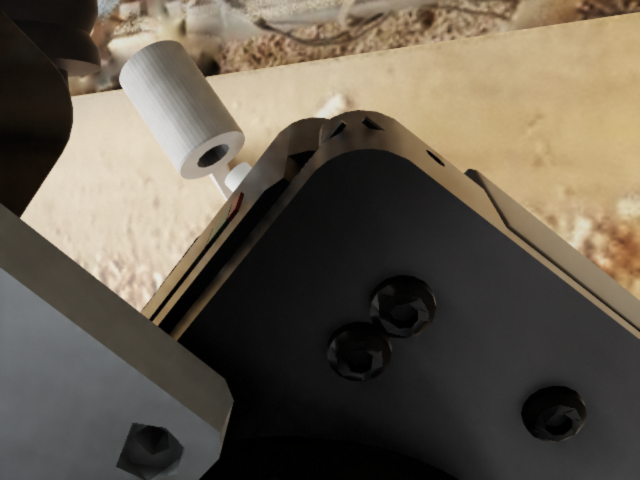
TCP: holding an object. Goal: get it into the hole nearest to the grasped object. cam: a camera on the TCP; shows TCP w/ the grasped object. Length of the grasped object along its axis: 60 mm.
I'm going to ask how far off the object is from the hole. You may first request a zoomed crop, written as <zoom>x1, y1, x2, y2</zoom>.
<zoom>170, 120, 280, 230</zoom>
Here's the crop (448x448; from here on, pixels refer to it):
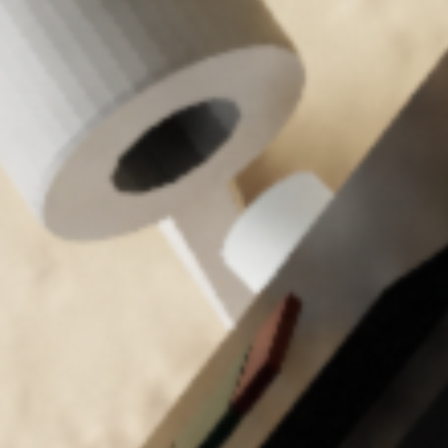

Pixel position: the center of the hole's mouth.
[176, 146]

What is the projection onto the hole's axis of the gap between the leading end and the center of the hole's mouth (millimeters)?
5.7 mm

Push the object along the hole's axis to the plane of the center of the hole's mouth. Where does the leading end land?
[222, 149]

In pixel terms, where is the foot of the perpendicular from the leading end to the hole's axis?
[224, 217]

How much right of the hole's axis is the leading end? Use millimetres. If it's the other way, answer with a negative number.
2.3

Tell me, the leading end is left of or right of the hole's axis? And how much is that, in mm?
right, 2.3 mm

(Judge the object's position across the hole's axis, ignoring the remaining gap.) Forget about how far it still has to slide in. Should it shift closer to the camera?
Yes

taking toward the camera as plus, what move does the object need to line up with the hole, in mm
+4.4 mm

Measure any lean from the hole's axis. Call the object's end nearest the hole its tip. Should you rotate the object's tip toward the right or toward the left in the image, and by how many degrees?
Toward the right, 10°

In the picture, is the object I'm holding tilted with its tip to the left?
Yes

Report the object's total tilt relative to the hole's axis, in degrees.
10 degrees
